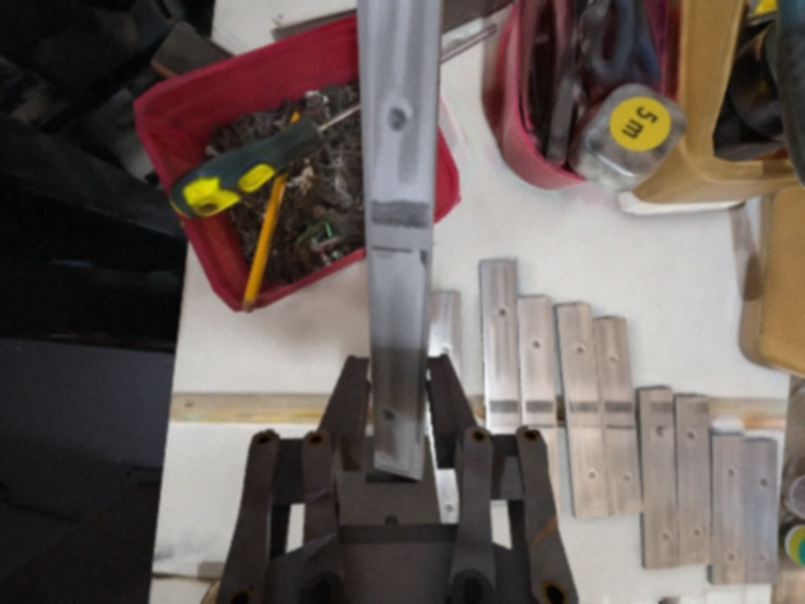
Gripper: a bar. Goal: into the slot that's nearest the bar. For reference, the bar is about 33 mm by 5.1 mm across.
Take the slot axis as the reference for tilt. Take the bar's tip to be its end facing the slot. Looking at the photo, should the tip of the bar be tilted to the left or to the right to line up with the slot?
To the left.
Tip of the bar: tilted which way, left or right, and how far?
2° to the right
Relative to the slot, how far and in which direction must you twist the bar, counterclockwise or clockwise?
Twist it 18° counterclockwise.
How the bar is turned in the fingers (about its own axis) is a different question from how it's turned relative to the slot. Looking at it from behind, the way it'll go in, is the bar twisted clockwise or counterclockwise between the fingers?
clockwise
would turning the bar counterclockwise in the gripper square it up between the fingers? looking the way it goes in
yes
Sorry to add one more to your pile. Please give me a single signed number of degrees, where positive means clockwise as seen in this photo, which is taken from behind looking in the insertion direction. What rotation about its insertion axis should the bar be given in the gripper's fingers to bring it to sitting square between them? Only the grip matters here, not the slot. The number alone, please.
-17
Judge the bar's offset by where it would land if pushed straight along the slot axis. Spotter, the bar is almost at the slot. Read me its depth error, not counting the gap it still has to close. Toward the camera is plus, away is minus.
+2 mm
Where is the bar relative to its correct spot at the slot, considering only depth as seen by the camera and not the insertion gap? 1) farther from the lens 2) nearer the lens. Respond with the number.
2
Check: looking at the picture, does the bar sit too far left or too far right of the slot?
Too far right
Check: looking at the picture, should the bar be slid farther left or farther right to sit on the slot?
Farther left
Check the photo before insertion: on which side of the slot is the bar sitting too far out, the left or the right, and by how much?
The right, 4 mm
